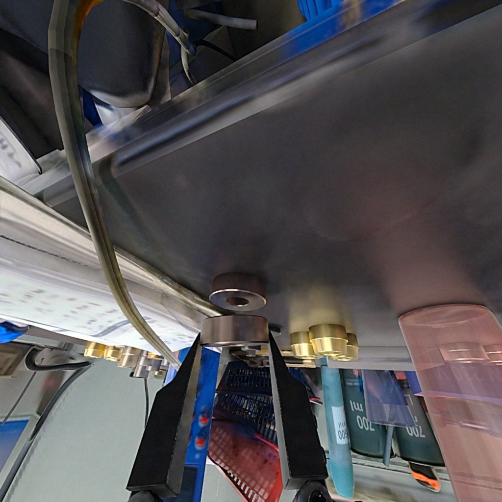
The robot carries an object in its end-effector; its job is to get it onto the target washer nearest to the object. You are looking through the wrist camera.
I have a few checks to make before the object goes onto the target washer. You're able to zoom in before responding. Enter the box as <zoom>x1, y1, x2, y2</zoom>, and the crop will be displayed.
<zoom>170, 230, 290, 350</zoom>
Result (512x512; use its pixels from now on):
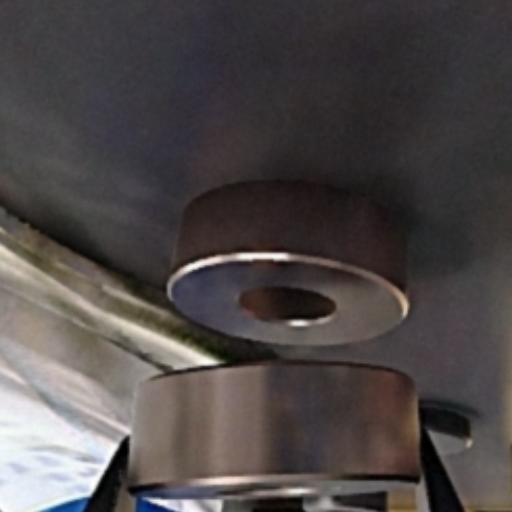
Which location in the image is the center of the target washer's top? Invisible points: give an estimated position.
(287, 307)
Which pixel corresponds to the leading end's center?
(276, 386)
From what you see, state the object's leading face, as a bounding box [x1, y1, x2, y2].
[135, 359, 415, 406]
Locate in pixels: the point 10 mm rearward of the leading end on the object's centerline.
(276, 462)
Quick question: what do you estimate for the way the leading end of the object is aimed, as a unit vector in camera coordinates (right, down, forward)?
[-0.04, -0.88, 0.48]
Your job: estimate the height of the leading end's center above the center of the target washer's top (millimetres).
15.8 mm
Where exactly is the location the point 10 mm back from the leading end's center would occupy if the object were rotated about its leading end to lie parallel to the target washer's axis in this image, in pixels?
(269, 461)
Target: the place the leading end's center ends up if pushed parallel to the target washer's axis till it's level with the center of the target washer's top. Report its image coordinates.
(287, 281)
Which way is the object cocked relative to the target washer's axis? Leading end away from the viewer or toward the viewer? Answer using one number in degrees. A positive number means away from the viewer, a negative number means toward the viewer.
-6.1
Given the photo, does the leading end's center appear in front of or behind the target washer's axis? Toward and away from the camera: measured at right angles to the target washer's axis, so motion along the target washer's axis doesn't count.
in front
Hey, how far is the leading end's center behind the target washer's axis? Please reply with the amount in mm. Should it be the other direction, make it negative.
-11.0
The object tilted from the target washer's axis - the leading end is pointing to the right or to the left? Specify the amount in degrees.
left, 6.1°
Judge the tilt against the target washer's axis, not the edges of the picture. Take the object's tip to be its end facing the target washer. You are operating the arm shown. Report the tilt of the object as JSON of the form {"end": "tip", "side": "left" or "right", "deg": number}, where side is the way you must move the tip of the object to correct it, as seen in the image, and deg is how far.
{"end": "tip", "side": "right", "deg": 6.1}
